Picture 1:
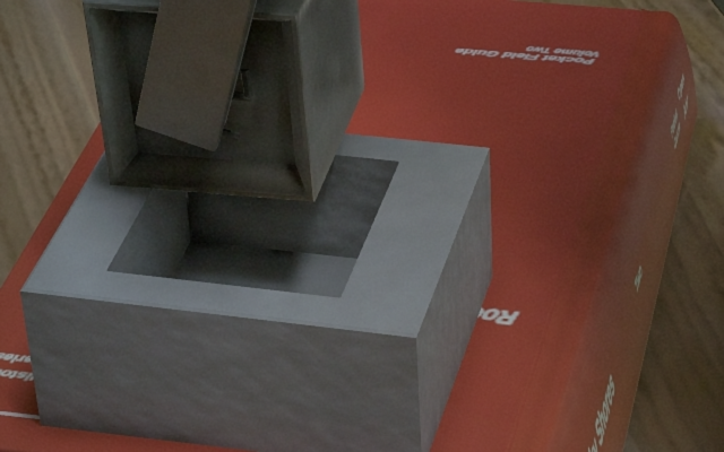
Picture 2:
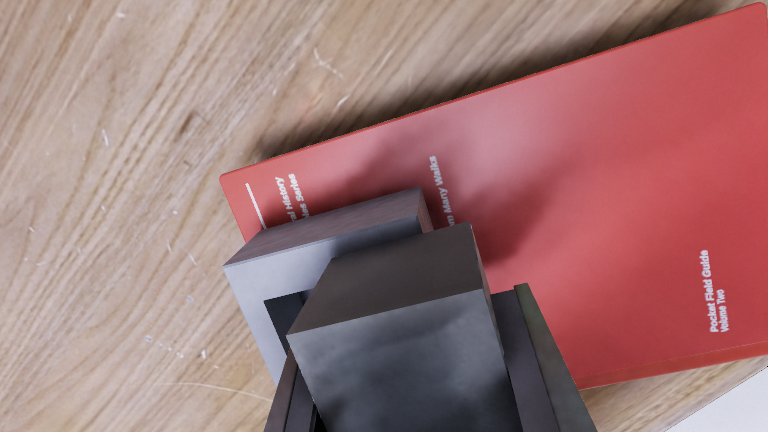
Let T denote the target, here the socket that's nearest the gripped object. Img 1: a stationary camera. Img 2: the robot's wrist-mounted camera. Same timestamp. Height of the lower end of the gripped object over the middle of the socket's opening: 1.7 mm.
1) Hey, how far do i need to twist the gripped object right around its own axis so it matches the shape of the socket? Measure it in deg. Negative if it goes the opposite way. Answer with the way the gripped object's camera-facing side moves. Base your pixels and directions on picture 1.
-0.9

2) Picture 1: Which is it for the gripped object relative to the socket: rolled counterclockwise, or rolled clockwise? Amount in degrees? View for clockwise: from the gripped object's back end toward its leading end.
counterclockwise, 0.9°

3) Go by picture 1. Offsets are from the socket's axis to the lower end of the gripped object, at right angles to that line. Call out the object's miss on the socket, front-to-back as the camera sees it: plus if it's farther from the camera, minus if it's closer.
+34.5 mm

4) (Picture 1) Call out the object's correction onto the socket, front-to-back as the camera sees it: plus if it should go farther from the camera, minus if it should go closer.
-34.5 mm

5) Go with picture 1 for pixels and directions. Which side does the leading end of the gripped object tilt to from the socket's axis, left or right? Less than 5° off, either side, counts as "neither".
neither

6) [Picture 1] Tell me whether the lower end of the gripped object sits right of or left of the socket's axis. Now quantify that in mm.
left, 2.4 mm

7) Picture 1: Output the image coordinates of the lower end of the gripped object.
[240, 135]

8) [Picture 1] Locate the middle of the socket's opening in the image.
[256, 214]

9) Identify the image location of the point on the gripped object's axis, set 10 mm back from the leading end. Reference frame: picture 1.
[236, 102]

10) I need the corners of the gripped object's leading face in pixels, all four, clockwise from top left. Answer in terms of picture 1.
[171, 73], [365, 86], [314, 202], [109, 185]

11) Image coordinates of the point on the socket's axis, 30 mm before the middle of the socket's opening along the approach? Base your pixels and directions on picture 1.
[247, 113]

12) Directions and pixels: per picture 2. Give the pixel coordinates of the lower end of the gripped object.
[419, 303]

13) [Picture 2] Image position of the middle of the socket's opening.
[354, 346]

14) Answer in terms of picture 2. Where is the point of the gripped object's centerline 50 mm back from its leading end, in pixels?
[411, 388]

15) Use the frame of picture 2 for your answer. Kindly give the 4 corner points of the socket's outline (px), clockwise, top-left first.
[262, 300], [402, 266], [443, 391], [312, 416]

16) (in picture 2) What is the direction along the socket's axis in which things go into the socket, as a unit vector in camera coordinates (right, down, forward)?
[0.11, -0.31, 0.94]

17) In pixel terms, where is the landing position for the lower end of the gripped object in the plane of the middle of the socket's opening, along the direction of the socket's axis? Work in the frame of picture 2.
[419, 301]

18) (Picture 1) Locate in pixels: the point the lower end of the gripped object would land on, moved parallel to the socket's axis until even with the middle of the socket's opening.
[240, 140]

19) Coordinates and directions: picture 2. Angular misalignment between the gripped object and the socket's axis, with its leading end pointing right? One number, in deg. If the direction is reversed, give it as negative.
0.8

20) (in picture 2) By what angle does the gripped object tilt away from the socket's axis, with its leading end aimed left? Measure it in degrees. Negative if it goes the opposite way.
-0.8
